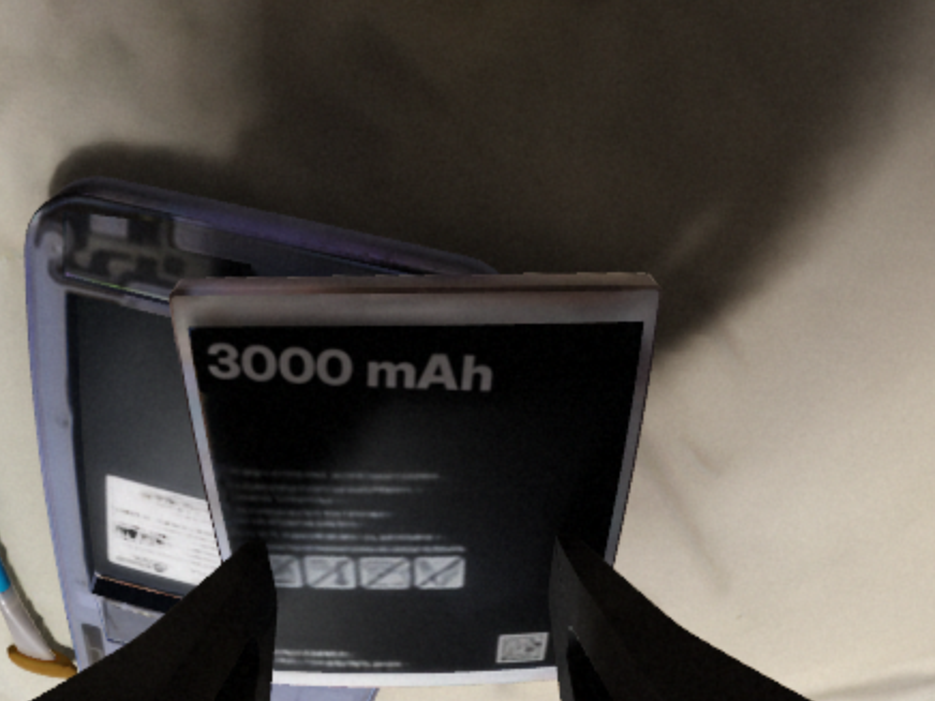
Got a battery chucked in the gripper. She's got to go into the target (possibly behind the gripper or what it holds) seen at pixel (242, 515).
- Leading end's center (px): (418, 515)
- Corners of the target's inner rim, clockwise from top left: (63, 289), (482, 382), (375, 654), (87, 593)
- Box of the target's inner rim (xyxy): [63, 289, 482, 654]
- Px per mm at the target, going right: 5.4
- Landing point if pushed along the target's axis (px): (417, 463)
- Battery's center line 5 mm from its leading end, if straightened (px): (418, 539)

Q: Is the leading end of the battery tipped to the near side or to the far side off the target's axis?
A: Far side

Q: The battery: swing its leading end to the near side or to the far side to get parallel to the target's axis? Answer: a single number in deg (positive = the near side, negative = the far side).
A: 6.0

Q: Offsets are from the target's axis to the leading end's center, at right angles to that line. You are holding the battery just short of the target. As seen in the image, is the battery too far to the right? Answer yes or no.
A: Yes

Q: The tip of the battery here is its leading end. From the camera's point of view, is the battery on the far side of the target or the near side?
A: The near side

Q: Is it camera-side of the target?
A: Yes.

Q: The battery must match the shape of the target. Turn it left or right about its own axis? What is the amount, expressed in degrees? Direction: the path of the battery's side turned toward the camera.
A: 14.6 deg right

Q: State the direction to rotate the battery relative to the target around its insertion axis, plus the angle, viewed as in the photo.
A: clockwise, 14.6°
